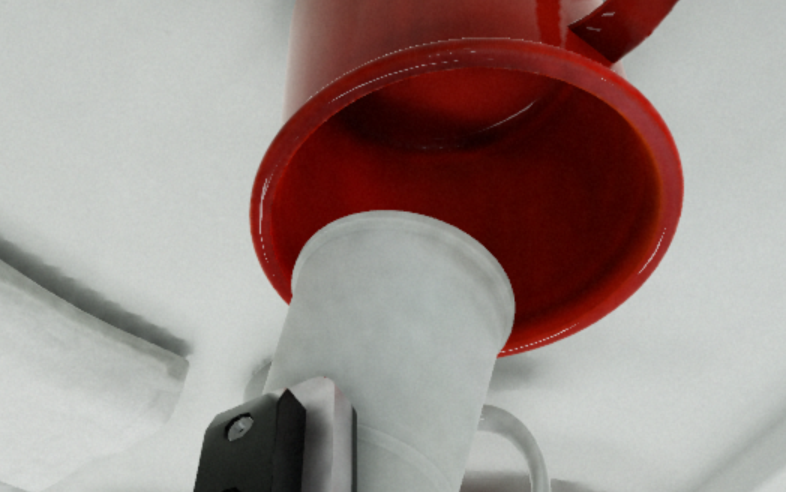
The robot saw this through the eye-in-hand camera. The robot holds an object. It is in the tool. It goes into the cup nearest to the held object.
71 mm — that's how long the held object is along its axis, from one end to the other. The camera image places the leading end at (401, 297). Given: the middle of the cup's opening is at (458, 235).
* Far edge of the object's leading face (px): (407, 372)
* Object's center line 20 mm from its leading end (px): (380, 369)
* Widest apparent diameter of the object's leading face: 224 px
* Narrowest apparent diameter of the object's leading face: 159 px
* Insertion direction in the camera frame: [0.06, -0.76, 0.64]
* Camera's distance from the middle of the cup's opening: 20.2 cm
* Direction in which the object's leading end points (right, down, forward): [0.29, -0.71, 0.64]
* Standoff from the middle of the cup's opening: 18.6 mm
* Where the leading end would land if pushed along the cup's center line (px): (398, 235)
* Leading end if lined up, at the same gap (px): (465, 298)

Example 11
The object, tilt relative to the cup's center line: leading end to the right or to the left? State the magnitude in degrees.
13 deg right

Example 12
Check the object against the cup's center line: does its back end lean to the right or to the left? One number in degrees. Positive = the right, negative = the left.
-13

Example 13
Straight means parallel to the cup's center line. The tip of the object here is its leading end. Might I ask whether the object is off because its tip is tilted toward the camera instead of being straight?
No

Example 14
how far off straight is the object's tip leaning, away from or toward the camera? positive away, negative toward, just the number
+4°
